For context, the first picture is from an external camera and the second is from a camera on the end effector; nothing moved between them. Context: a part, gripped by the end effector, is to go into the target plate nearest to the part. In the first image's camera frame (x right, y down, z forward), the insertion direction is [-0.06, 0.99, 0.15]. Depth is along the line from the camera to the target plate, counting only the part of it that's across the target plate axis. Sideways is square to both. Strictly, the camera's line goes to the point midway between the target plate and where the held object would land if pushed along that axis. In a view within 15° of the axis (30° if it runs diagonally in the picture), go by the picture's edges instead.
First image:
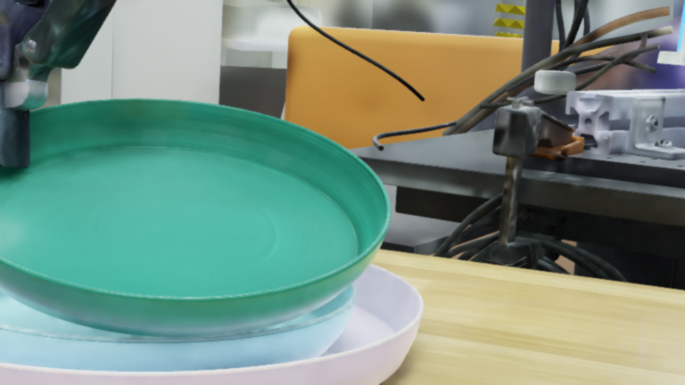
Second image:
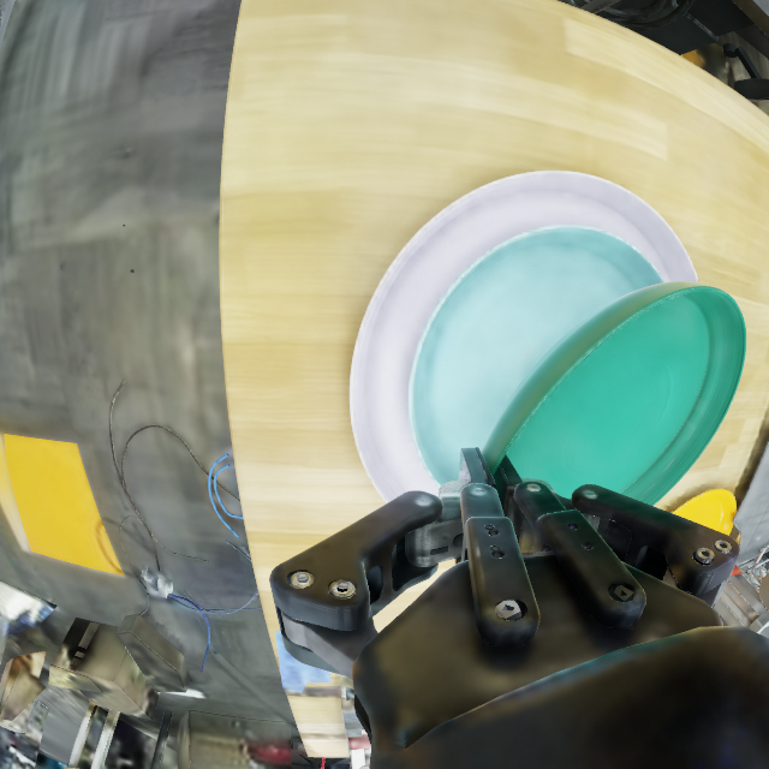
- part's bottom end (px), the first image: (168, 231)
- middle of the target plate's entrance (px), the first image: (148, 279)
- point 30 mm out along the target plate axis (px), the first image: (150, 212)
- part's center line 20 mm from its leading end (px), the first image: (171, 189)
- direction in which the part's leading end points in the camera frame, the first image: [-0.12, 0.89, 0.43]
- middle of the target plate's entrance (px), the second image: (568, 392)
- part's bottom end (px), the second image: (609, 428)
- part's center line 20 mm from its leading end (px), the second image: (631, 452)
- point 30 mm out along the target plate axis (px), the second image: (596, 414)
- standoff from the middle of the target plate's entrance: 2.53 cm
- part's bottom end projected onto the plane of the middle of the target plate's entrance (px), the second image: (586, 409)
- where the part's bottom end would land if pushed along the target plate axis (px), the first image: (167, 288)
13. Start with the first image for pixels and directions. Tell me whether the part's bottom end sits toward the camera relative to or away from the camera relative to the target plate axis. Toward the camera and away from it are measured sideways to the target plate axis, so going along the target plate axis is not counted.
toward
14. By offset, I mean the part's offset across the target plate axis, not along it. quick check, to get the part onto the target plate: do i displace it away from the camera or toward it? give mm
away from the camera, 17.1 mm
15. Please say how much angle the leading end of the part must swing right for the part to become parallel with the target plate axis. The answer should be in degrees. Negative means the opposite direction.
1
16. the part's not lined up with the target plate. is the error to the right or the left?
to the right
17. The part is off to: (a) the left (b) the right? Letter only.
b
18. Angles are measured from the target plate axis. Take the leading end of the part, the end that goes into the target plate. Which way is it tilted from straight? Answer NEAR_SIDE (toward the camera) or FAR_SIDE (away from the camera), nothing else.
FAR_SIDE
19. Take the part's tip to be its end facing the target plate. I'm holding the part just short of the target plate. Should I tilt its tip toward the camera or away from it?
Toward the camera.
